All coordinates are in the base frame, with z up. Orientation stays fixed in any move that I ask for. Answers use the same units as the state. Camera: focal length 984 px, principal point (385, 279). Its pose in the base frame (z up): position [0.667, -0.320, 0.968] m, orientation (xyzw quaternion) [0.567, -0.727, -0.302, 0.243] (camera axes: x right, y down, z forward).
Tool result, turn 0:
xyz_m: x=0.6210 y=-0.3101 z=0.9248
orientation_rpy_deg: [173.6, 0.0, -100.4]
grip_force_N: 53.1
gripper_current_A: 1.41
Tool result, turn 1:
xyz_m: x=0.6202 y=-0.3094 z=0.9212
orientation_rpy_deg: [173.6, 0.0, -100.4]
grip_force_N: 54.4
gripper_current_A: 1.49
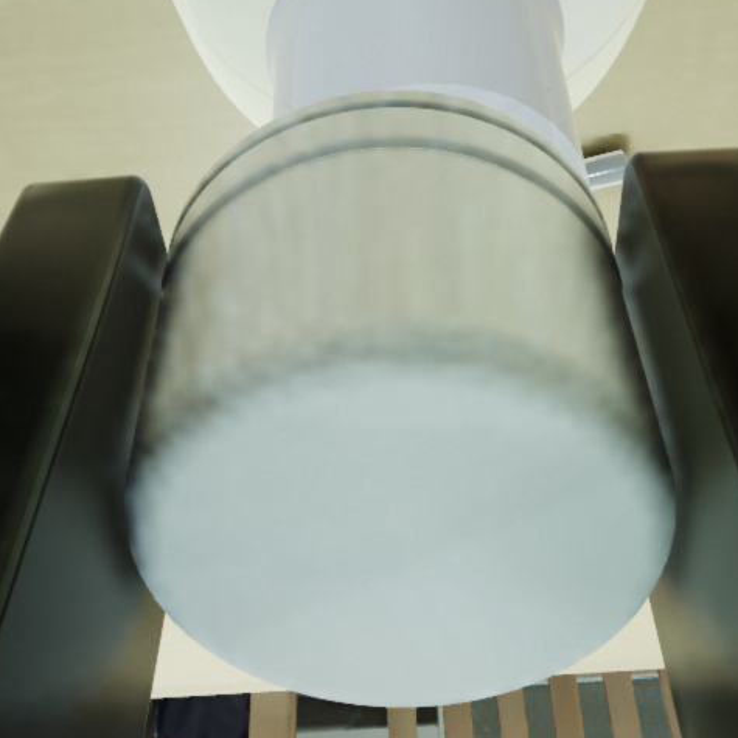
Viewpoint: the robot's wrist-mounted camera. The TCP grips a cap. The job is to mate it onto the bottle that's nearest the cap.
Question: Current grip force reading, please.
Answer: 54.4 N
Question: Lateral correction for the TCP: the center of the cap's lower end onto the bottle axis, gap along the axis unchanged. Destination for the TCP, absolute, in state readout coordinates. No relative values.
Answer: x=0.6192 y=-0.3126 z=0.9212
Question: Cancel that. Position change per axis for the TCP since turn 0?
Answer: x=-0.0008 y=0.0007 z=-0.0036
